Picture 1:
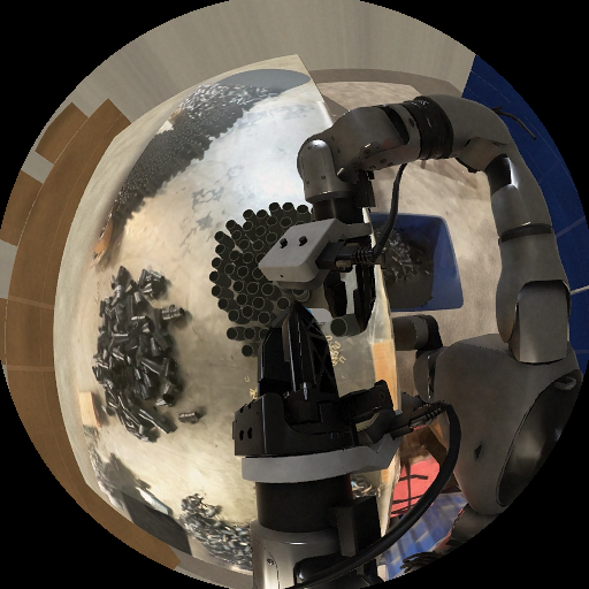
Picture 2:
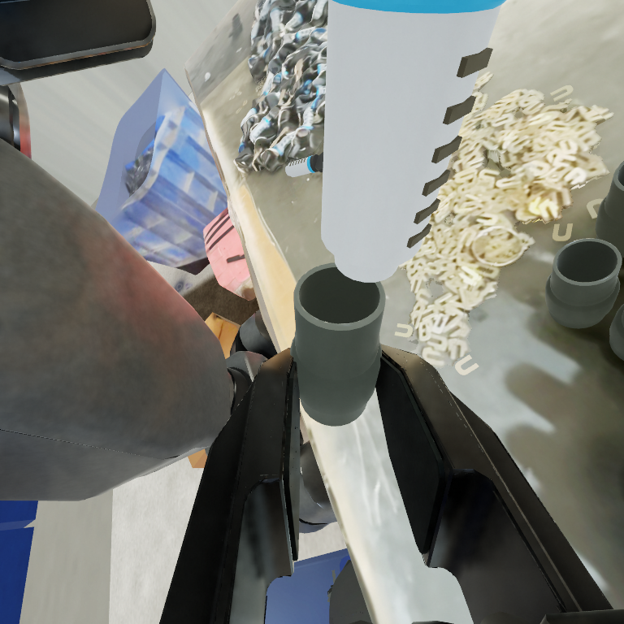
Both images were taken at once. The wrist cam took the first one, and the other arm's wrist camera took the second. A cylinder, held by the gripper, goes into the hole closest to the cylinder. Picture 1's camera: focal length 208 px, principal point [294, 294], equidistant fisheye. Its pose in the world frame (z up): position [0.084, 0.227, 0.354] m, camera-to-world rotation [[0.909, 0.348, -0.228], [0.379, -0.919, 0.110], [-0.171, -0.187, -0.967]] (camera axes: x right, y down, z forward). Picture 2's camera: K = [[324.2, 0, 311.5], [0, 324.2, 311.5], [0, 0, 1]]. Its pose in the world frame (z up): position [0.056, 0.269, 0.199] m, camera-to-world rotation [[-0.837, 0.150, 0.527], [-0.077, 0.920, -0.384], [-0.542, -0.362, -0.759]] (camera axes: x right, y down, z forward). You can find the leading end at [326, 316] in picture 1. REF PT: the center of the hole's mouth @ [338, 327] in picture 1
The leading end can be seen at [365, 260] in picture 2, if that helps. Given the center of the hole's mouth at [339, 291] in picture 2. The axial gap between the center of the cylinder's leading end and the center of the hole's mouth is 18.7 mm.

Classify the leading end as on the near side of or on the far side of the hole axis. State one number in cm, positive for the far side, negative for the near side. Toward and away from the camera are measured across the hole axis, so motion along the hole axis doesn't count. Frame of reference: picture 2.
-1.15
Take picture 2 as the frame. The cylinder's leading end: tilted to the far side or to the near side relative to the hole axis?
Far side
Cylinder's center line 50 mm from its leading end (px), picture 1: [287, 317]
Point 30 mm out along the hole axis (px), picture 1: [320, 331]
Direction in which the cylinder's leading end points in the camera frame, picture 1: [0.71, 0.07, 0.70]
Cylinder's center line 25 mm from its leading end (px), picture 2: [400, 67]
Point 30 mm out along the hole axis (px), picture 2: [345, 155]
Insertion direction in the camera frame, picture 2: [0.03, 0.67, 0.74]
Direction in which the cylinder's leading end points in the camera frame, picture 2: [-0.01, 0.63, 0.77]
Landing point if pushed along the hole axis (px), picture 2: [357, 333]
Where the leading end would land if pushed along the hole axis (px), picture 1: [337, 315]
